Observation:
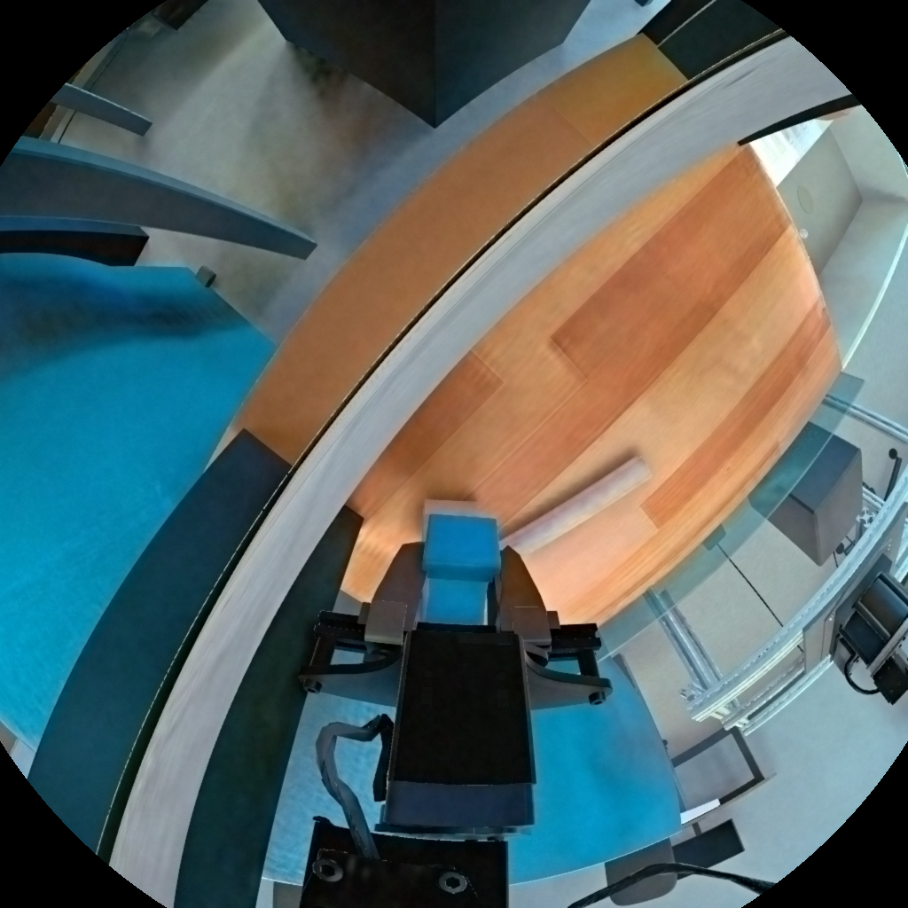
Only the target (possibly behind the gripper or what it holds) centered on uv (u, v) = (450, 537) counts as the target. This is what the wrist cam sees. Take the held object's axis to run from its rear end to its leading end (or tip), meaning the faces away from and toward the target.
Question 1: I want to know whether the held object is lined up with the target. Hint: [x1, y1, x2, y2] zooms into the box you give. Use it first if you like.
[380, 490, 560, 670]
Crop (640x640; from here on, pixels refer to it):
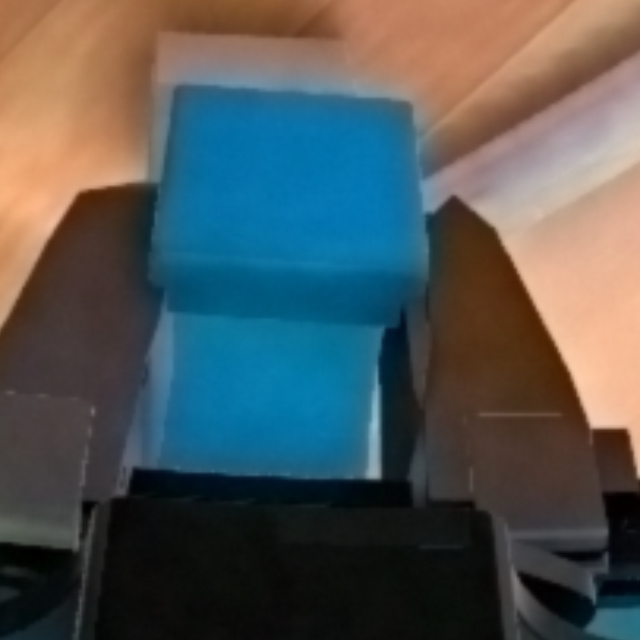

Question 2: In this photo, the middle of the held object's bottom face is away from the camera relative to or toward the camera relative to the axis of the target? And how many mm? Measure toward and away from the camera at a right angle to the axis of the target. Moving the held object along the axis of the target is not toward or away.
1.7 mm toward

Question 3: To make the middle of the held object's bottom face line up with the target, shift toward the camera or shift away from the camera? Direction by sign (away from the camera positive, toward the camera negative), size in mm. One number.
1.7

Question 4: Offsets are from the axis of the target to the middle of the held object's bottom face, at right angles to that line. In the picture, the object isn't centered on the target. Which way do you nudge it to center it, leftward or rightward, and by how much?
Leftward, 2.2 mm

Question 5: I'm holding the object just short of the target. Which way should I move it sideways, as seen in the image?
Left.

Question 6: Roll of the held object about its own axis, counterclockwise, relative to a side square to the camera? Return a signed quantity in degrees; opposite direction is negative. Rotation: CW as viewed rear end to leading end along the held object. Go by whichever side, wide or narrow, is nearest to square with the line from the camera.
-4

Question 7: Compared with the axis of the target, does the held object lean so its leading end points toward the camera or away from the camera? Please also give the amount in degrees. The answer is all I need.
5 degrees toward

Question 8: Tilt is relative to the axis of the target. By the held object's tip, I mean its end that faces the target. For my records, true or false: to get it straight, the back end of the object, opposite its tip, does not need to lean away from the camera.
True

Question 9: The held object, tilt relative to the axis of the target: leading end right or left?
Right
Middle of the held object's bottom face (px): (273, 260)
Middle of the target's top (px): (248, 169)
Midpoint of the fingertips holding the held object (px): (282, 238)
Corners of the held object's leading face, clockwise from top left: (173, 75), (414, 93), (353, 403), (159, 390)
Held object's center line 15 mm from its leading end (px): (271, 345)
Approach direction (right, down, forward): [-0.07, -0.40, 0.91]
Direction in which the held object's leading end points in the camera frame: [0.03, -0.48, 0.88]
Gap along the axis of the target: 23.2 mm
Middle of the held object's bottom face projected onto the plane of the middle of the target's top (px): (262, 158)
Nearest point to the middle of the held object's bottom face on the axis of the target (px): (258, 271)
